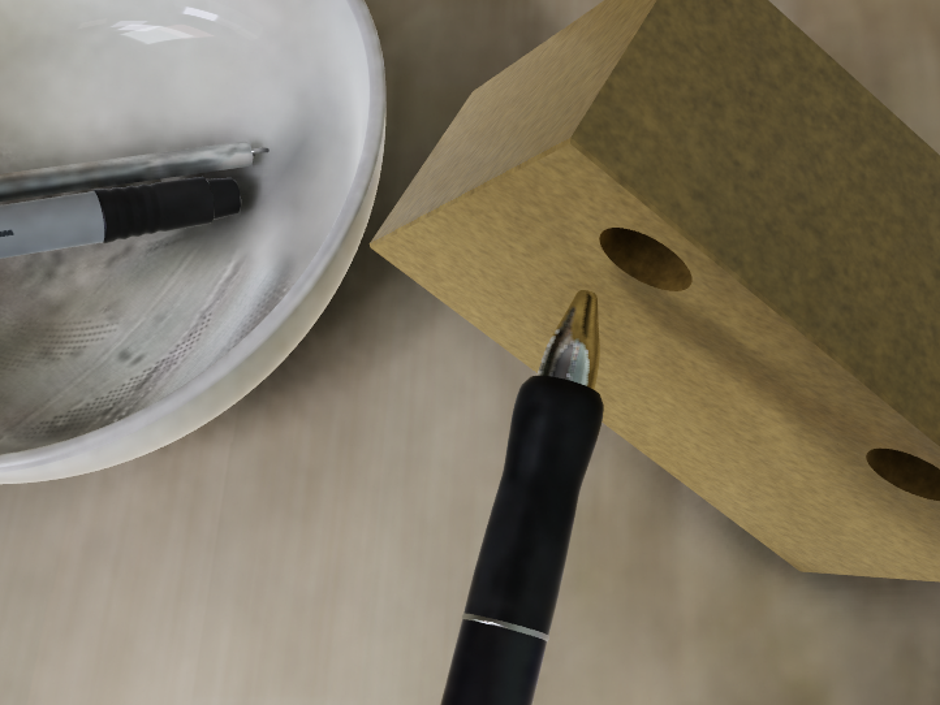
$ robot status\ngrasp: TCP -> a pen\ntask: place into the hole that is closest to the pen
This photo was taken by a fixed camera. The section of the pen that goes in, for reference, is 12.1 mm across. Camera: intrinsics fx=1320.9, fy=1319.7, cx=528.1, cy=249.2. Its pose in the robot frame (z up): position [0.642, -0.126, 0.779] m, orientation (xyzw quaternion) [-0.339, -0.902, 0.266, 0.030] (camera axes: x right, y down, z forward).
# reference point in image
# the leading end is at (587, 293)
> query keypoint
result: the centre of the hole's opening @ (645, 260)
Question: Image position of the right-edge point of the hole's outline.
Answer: (690, 285)
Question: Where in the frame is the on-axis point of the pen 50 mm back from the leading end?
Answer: (498, 654)
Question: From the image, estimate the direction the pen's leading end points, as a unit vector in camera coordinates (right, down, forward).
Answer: [0.24, -0.92, 0.32]
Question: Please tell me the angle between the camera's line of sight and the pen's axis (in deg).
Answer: 72.5 deg
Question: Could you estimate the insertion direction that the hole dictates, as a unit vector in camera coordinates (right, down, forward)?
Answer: [0.48, -0.78, 0.39]
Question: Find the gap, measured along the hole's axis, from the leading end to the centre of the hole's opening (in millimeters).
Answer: 5.3 mm
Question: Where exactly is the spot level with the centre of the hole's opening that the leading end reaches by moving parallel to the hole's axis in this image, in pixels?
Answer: (605, 263)
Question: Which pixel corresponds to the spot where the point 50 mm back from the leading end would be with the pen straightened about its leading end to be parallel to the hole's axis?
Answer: (401, 610)
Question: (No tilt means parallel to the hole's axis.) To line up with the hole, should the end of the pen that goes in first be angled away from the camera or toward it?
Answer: away
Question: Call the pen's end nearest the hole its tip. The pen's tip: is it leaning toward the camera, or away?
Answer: toward
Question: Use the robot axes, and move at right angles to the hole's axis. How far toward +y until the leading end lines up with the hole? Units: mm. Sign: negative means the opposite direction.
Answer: +6.2
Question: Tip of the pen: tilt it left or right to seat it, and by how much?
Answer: Right by 15.6°
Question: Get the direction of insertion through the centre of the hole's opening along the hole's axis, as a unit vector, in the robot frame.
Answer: [-0.93, -0.37, 0.00]
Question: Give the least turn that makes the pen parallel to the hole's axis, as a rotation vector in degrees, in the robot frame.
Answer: [3, -8, -14]
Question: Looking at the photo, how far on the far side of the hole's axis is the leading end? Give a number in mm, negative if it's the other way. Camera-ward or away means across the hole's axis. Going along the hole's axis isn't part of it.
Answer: +7.8
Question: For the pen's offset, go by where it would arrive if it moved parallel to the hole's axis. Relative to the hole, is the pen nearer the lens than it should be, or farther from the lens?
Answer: Farther
